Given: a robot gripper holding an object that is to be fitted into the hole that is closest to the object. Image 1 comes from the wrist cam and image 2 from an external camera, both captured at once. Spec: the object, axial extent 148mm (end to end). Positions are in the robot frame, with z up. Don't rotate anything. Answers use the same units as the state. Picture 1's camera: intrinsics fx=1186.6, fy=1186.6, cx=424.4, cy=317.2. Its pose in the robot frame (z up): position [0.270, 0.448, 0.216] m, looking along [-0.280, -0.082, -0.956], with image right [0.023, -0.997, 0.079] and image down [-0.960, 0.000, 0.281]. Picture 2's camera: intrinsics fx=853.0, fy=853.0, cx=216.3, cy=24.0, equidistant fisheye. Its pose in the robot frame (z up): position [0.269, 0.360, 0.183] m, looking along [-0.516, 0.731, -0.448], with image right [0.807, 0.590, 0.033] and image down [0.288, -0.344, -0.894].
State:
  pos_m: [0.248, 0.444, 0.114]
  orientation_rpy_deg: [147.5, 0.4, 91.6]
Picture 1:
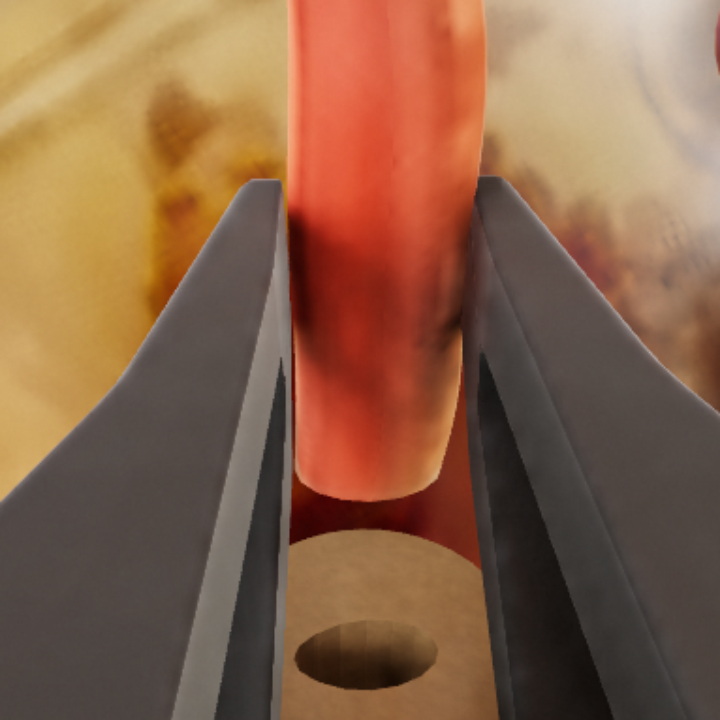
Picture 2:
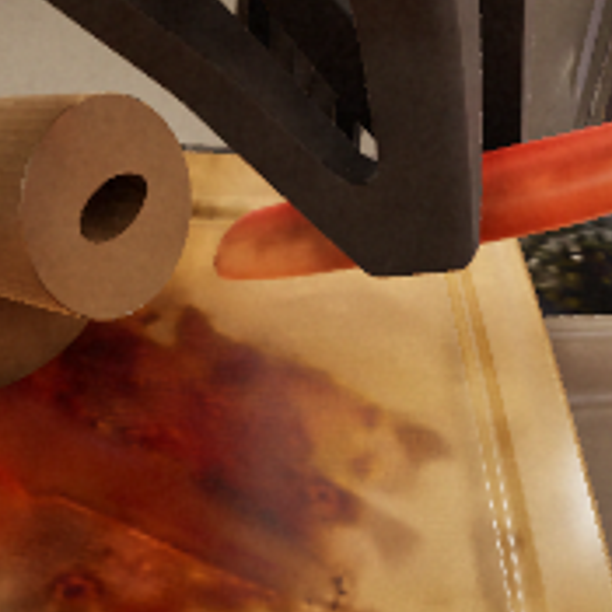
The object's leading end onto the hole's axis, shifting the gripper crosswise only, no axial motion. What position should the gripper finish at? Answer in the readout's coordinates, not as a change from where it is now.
[0.246, 0.444, 0.119]
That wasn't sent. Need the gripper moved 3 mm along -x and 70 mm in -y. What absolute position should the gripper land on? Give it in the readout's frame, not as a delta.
[0.245, 0.374, 0.114]
